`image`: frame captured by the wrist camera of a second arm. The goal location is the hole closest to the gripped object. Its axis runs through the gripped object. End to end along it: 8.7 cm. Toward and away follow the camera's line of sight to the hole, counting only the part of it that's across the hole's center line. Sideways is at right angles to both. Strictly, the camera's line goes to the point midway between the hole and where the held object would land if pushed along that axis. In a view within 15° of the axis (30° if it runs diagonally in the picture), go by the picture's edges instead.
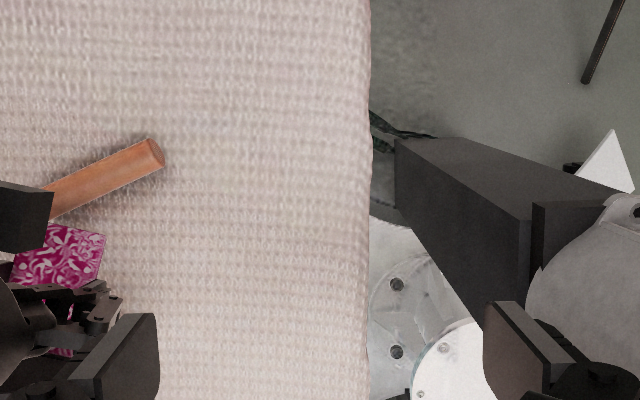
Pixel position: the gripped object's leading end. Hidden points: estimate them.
(33, 351)
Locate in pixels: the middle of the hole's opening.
(33, 353)
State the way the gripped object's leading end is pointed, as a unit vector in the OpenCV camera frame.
[-0.19, 0.97, -0.16]
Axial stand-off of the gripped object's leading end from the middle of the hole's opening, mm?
2.0 mm
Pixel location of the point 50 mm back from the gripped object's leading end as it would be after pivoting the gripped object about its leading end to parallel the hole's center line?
(44, 283)
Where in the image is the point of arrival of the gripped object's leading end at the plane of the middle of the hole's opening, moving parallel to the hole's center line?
(33, 353)
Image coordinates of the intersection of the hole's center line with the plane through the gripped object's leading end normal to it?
(33, 350)
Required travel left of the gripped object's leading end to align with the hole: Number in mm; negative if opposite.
0.1
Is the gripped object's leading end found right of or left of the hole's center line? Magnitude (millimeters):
Right, 0.1 mm
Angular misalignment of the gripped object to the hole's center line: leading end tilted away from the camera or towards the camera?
Towards
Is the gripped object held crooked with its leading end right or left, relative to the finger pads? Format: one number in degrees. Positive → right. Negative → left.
1
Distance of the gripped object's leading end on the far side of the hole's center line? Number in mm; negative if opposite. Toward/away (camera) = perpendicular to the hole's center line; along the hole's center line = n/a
-0.7
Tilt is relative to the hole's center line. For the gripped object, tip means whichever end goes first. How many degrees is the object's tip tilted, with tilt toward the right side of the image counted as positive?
-6°
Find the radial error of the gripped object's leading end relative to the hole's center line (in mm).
0.7 mm
